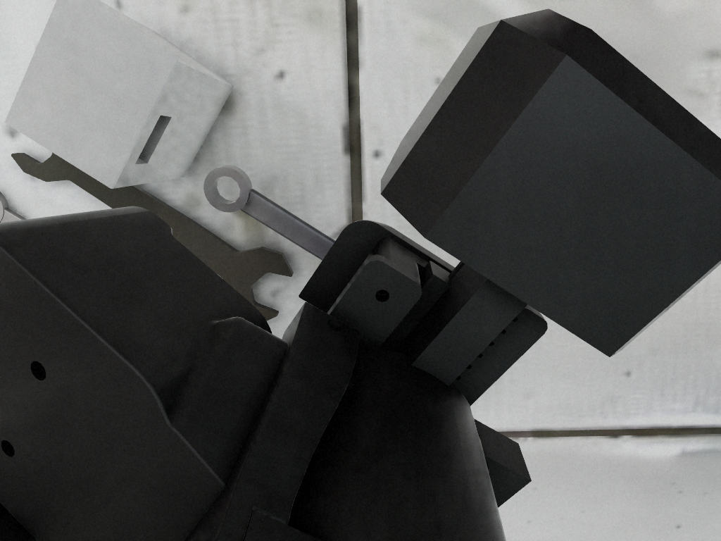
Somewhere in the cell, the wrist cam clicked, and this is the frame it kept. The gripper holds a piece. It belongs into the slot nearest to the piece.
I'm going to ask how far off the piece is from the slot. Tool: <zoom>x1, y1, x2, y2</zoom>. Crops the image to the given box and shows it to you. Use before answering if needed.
<zoom>30, 40, 320, 330</zoom>
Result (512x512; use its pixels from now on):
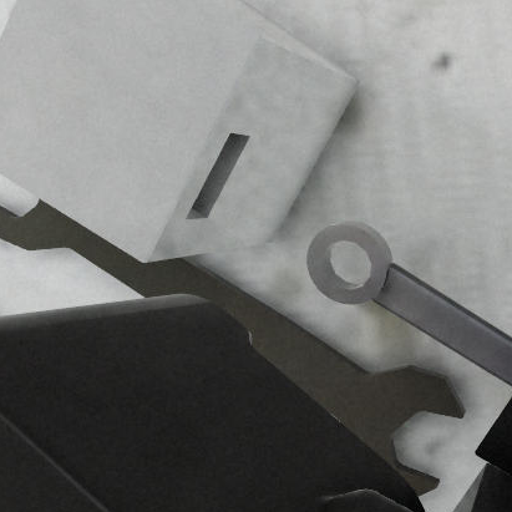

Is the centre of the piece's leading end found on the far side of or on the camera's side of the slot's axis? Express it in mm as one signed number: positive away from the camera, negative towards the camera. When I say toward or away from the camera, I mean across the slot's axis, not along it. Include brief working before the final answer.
Leading end at [314, 240], slot at [218, 177]
Gap along the axis ≈ 26.7 mm
Pushed straight in, it lands at [206, 170]
Its miss has a component of 13.7 px towards the camera
Scale that way ≈ 1.88 px/mm
Offset = 13.7 / 1.88 = 7.3 mm
=> -7.3

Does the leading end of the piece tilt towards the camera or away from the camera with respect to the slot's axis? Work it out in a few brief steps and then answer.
If it were straight, the piece would be seen about 76° from end-on
It's seen about 79° from end-on
Its rear end leans 79 - 76 = 3° away from the camera, so its leading end points towards the camera
=> Towards

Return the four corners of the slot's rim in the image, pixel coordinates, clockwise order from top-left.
[230, 132], [250, 136], [207, 218], [185, 219]

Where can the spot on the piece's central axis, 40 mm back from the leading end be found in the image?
[471, 335]

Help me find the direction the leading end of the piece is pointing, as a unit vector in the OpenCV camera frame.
[-0.84, -0.51, -0.20]
